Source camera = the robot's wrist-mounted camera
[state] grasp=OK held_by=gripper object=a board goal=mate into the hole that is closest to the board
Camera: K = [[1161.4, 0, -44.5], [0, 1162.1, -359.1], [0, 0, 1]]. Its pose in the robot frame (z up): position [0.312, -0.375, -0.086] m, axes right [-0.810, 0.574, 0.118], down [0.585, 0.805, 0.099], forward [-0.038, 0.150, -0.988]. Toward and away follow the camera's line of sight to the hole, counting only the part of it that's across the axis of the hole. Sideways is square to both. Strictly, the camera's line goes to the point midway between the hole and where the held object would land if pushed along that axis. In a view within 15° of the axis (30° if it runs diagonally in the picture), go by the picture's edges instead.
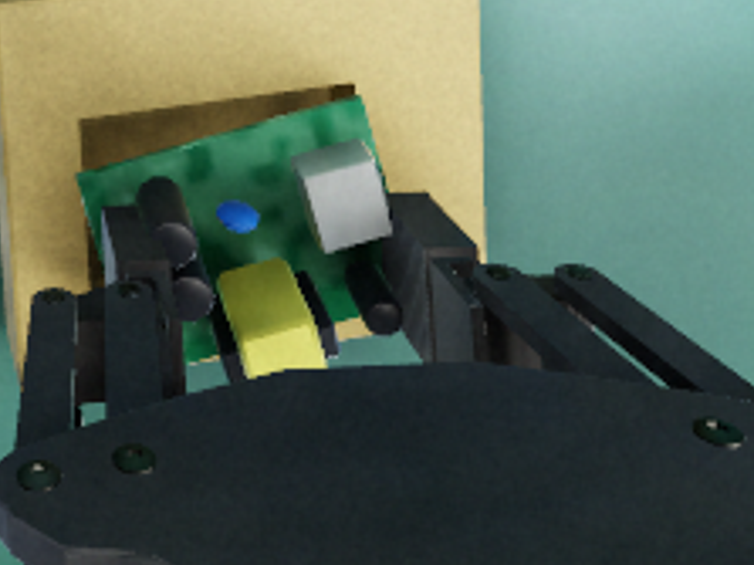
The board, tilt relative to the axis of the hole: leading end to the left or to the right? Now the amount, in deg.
Right, 6 degrees

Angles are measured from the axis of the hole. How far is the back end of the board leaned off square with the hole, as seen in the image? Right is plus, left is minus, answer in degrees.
-6°

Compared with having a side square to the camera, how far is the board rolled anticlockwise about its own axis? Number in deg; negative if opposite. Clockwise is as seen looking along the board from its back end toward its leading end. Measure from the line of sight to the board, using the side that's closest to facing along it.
-6

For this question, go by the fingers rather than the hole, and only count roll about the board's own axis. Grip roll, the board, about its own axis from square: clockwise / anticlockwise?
Anticlockwise

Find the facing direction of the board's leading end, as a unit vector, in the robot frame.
[-0.09, 0.09, -0.99]

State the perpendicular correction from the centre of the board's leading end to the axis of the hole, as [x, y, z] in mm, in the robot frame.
[0.3, -0.2, 0.0]

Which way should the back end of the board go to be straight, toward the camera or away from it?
Away from the camera, by 5°.

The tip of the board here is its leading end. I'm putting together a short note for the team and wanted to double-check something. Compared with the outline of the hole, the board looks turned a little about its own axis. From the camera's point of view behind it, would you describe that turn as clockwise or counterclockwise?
Counterclockwise

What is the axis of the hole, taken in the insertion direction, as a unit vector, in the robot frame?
[0.00, 0.00, -1.00]

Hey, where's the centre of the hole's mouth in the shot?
(223,201)

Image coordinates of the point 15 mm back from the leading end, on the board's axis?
(270,293)

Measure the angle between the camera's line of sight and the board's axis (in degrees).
34 degrees

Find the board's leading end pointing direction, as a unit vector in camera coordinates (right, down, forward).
[0.01, -0.08, 1.00]

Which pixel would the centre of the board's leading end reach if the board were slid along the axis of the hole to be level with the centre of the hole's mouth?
(226,201)

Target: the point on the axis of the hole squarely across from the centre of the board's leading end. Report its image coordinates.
(243,234)
